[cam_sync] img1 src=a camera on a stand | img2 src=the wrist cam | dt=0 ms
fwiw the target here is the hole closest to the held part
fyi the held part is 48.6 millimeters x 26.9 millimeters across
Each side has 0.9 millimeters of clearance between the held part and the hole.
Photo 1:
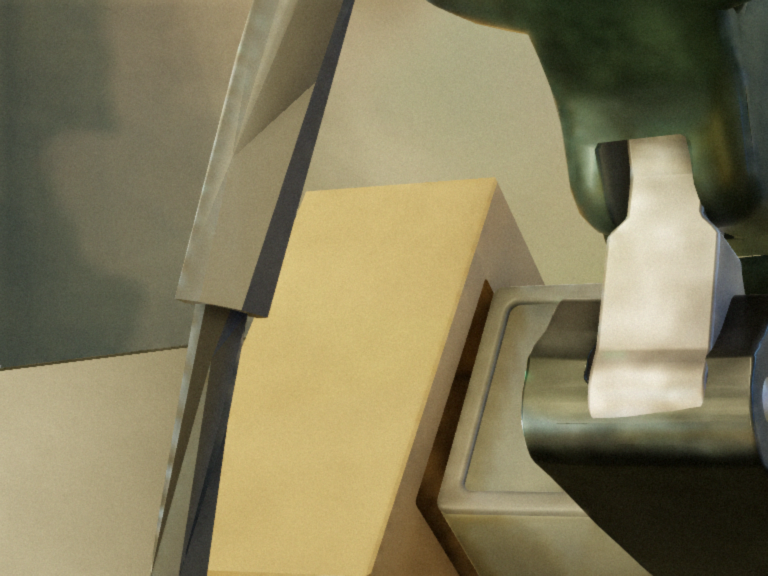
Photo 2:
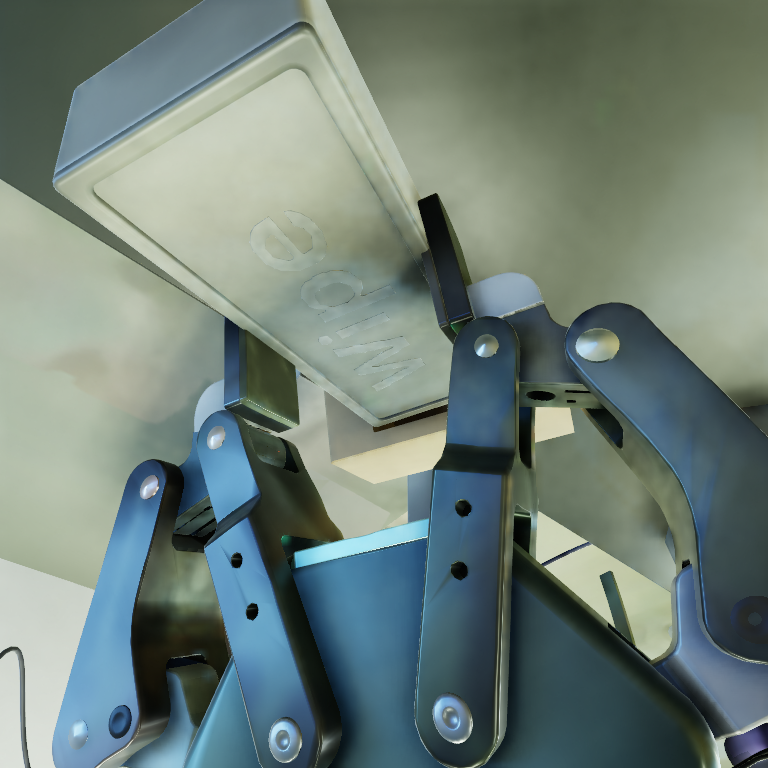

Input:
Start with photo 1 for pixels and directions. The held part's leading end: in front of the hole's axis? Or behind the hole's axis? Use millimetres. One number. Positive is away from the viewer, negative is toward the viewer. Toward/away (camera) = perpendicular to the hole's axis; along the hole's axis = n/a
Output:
0.4

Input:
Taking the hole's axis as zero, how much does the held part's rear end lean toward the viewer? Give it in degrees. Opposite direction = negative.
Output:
-2

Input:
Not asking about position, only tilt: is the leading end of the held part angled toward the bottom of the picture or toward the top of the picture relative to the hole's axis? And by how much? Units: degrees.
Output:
0°

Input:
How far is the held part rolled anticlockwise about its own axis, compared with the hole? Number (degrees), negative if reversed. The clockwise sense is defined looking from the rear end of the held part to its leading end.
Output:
2
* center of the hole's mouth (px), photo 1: x=478, y=433
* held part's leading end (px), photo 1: x=488, y=435
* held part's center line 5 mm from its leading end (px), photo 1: x=514, y=435
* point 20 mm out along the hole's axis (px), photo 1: x=582, y=433
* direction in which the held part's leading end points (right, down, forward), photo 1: [-0.90, 0.04, 0.43]
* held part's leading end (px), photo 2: x=428, y=376
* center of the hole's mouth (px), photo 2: x=429, y=379
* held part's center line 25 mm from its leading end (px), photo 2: x=403, y=346
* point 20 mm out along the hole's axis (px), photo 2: x=411, y=357
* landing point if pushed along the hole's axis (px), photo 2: x=429, y=378
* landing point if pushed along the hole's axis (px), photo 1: x=479, y=435
